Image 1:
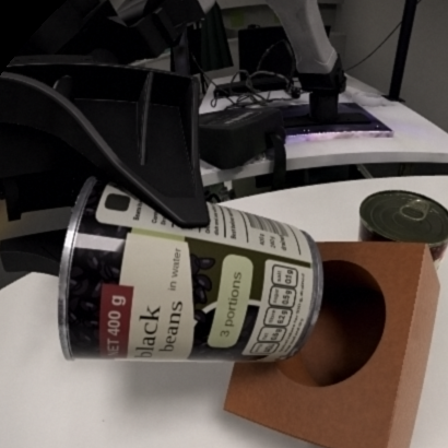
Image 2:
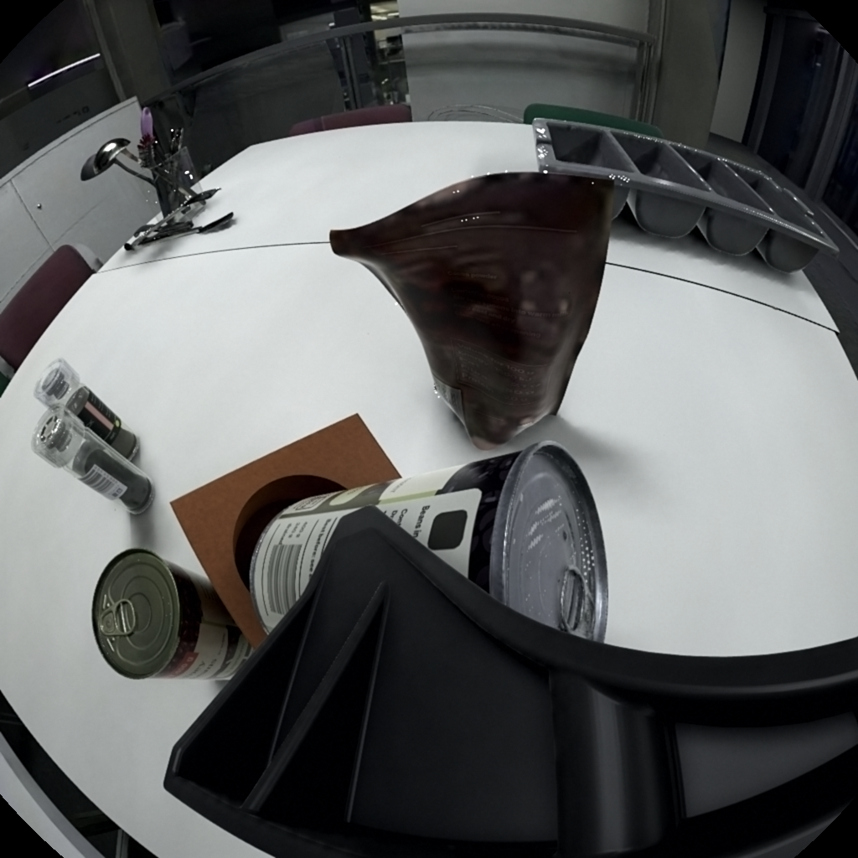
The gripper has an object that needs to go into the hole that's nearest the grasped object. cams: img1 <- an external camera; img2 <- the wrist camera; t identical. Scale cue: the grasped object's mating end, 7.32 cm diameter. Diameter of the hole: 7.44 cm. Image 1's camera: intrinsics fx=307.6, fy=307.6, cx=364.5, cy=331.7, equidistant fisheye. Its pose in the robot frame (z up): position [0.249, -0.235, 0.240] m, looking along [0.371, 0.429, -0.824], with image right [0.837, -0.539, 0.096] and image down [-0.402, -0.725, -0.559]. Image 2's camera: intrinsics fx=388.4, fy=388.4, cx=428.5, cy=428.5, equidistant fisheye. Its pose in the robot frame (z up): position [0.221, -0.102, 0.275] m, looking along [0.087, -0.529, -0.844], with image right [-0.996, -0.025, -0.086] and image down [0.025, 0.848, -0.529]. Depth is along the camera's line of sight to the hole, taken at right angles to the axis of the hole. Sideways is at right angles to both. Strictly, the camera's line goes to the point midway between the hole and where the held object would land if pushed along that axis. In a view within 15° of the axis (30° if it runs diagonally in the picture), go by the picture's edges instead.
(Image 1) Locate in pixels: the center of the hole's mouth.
(320, 319)
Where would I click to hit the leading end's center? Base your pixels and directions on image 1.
(282, 293)
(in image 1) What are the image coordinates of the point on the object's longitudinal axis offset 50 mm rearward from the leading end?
(193, 281)
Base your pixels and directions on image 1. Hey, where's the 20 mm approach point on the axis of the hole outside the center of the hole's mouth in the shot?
(302, 307)
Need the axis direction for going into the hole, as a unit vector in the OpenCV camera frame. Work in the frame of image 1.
[0.34, 0.28, 0.90]
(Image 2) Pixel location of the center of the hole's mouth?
(309, 546)
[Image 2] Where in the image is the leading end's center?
(324, 580)
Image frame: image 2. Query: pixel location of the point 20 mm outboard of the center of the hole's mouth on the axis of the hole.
(316, 537)
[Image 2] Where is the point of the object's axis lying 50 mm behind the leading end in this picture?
(410, 585)
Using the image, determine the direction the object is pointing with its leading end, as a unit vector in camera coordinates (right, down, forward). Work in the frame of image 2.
[-0.77, 0.24, 0.59]
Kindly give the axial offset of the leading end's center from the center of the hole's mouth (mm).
17 mm
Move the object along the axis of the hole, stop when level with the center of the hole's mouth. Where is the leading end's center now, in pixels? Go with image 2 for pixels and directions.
(318, 584)
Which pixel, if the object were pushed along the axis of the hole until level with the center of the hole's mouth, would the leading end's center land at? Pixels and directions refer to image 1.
(298, 304)
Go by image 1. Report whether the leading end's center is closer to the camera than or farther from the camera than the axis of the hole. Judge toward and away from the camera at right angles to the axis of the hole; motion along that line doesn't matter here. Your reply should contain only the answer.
Farther
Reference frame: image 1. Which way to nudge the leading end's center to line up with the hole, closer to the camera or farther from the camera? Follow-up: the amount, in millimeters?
Closer, 19 mm
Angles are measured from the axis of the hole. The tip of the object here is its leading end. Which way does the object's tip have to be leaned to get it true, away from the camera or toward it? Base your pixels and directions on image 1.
Away
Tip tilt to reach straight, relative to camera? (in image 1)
14° away from the camera.
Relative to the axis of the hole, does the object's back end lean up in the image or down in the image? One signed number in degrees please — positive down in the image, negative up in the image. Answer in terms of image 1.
+22
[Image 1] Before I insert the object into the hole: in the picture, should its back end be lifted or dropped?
Lifted
